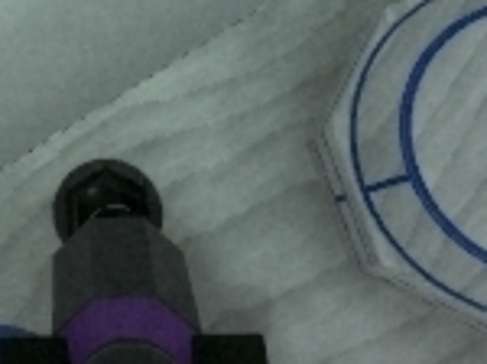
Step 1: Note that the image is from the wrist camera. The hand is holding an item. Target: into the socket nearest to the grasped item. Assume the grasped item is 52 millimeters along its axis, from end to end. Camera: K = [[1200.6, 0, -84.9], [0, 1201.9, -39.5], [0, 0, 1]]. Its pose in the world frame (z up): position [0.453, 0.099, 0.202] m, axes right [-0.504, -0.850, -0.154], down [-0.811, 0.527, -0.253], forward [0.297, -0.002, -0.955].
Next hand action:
Swing the item's top 25° toward the top of the picture, pivoting on its leading end. Shift the item 0.6 mm to the left and 2.2 mm toward the top of the picture. Then push it straight in.

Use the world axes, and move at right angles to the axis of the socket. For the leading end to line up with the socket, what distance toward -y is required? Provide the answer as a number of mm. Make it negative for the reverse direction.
0.5

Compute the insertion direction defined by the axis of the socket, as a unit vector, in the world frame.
[0.00, 0.00, -1.00]

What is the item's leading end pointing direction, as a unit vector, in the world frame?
[0.38, -0.20, -0.91]
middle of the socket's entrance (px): (107, 213)
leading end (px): (113, 227)
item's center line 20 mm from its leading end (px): (121, 303)
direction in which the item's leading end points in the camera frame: [0.12, -0.18, 0.98]
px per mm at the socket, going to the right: 7.9
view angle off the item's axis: 23°

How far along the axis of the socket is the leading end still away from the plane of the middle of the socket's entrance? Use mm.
Hard to tell from nearly end-on: about 0 to 15 mm. A side view would settle it.
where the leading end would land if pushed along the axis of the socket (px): (113, 230)
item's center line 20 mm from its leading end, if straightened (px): (114, 219)
